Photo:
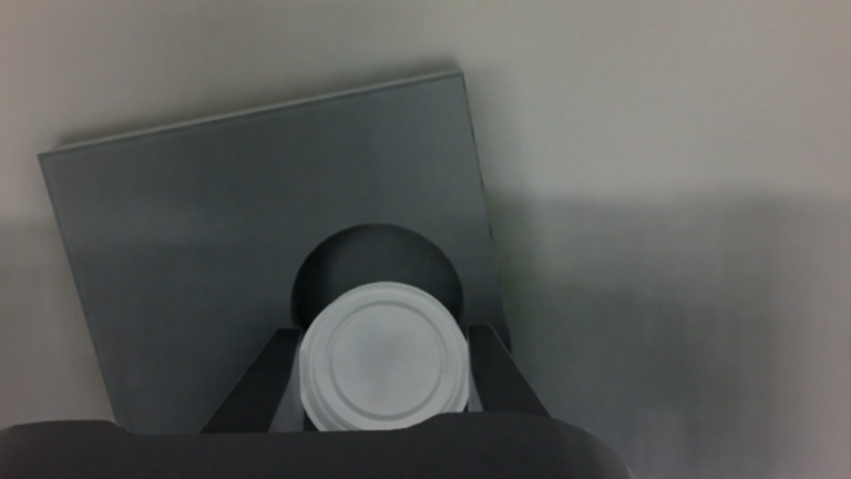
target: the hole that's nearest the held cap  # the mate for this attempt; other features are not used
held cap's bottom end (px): [386, 360]
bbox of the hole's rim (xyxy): [290, 223, 463, 388]
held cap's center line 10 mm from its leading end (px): [384, 371]
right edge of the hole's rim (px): [463, 314]
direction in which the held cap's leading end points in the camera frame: [0.00, -0.07, 1.00]
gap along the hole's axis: 4 mm
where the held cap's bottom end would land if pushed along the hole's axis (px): [387, 353]
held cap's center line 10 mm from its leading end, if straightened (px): [385, 381]
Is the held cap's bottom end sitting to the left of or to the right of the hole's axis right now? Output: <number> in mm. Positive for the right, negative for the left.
3
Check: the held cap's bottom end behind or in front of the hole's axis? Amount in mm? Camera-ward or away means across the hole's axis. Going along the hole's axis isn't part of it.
behind, 9 mm
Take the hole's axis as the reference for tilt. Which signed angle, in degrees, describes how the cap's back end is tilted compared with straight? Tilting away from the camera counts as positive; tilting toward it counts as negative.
-10°
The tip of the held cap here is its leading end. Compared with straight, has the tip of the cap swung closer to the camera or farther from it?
farther
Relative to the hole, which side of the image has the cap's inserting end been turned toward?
Right
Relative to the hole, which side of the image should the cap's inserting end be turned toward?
Left
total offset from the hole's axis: 9 mm
